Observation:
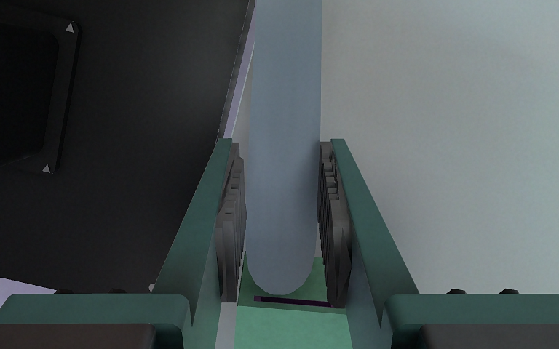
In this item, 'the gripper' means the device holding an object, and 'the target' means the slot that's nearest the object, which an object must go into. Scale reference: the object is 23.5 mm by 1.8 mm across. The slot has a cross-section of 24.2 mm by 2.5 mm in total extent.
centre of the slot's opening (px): [296, 301]
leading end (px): [279, 293]
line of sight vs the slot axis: 51.9°
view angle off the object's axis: 59.7°
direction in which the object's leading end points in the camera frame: [-0.03, 0.96, 0.28]
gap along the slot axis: 3.0 mm
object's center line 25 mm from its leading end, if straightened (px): [286, 230]
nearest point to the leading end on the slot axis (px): [297, 294]
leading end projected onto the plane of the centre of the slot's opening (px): [278, 300]

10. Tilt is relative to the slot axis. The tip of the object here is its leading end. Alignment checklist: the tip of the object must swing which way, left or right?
left

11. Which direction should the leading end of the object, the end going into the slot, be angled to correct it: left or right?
left

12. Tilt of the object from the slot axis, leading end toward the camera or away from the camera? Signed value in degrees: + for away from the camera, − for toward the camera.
-7.0

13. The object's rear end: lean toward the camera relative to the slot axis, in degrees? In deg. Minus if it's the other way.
-7.0

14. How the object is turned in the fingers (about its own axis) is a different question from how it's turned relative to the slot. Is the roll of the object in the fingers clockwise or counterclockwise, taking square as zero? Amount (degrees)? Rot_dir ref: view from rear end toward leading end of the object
counterclockwise, 1.6°

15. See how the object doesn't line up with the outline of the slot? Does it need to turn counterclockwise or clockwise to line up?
clockwise
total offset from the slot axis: 6.2 mm
